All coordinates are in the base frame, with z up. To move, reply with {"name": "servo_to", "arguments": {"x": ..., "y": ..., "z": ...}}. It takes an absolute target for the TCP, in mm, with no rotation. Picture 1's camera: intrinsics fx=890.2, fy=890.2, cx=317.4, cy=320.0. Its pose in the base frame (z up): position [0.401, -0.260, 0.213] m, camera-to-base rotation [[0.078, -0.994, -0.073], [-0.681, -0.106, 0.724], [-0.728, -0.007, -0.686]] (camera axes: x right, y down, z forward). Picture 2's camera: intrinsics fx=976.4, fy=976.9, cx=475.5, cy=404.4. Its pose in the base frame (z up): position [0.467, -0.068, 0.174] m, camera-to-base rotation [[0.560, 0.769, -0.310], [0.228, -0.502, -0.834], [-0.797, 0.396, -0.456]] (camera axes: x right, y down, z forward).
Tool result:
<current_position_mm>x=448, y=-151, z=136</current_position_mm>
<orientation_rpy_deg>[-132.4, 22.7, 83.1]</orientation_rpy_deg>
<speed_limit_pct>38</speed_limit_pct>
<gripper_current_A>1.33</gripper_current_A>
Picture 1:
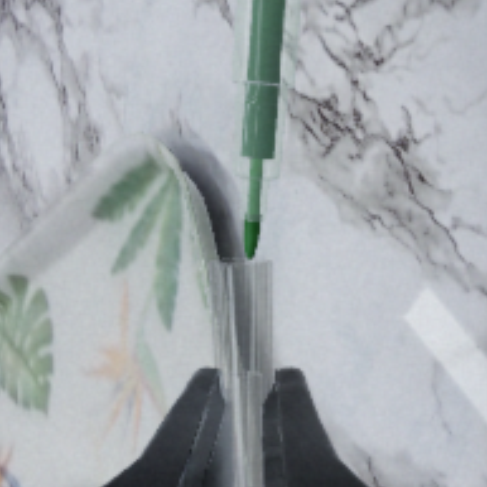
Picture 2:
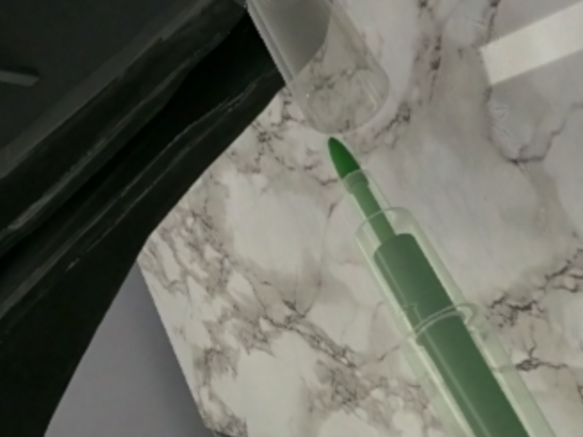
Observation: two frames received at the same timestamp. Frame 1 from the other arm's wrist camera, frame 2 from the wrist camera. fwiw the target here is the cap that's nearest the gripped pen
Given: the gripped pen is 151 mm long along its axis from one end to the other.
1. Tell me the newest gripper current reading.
1.33 A

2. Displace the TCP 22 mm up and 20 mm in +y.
{"name": "servo_to", "arguments": {"x": 448, "y": -131, "z": 158}}
